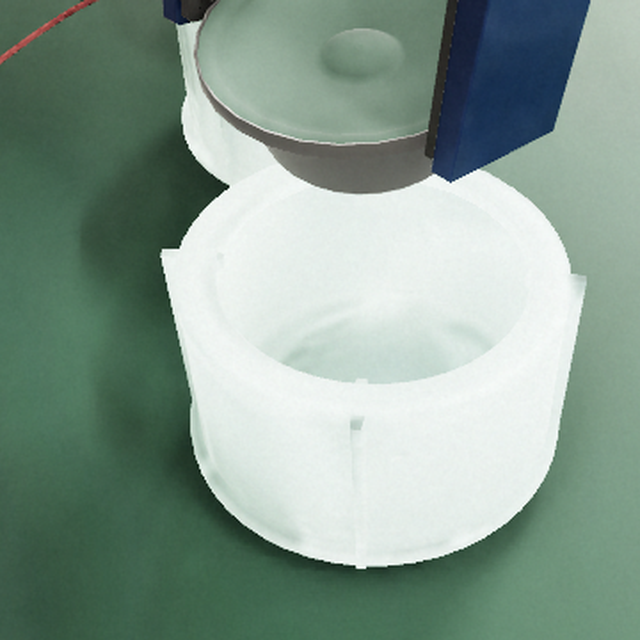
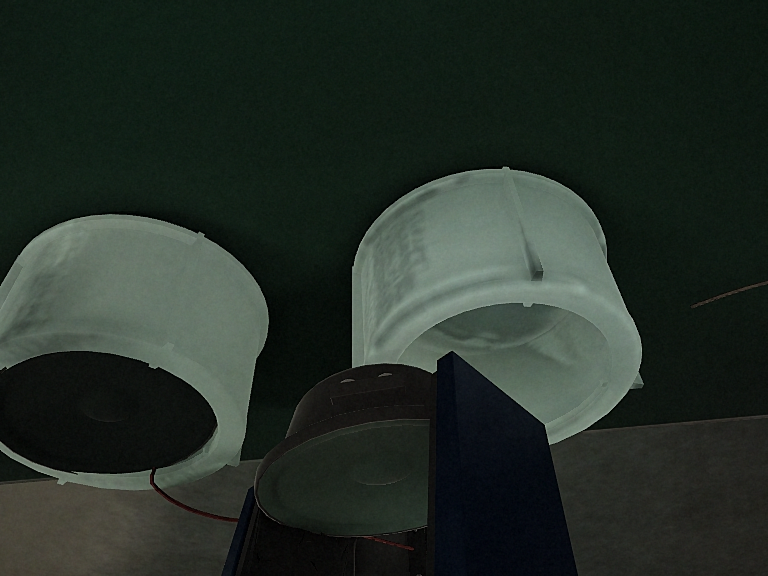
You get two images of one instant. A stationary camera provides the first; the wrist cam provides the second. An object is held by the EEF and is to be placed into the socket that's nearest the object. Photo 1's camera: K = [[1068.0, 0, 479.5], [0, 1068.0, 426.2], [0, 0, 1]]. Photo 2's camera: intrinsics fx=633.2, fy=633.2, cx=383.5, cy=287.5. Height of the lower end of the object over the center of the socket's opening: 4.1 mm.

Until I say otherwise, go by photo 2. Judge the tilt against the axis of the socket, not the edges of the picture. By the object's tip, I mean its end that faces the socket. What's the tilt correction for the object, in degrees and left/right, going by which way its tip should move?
4° right
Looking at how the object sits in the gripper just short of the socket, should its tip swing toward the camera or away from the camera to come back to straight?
Its tip should swing 5° away from the camera.
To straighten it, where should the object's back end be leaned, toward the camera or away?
It should be leaned toward the camera.
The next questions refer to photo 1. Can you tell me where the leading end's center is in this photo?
(369,133)
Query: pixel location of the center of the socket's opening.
(375,264)
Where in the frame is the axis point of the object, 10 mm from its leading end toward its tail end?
(363,85)
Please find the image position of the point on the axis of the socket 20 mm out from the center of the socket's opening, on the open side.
(373,160)
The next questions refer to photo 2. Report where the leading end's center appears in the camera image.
(374,402)
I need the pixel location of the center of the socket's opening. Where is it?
(500,382)
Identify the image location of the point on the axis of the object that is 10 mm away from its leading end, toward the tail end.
(379,443)
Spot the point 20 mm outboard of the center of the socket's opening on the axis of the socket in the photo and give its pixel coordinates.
(517,460)
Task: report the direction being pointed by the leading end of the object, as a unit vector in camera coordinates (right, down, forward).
[-0.12, -0.73, 0.67]
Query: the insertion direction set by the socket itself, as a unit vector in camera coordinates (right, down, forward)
[-0.04, -0.68, 0.73]
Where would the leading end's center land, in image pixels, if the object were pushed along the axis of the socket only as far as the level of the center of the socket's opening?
(373,388)
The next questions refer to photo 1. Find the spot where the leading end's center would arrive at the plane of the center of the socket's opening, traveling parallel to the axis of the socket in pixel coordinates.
(369,152)
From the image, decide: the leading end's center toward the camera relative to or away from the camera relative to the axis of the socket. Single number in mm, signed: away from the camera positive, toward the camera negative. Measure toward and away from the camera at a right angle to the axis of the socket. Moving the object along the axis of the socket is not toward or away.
29
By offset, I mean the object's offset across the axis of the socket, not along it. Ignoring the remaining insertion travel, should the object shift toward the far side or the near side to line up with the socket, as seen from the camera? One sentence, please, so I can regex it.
It should shift toward the near side.
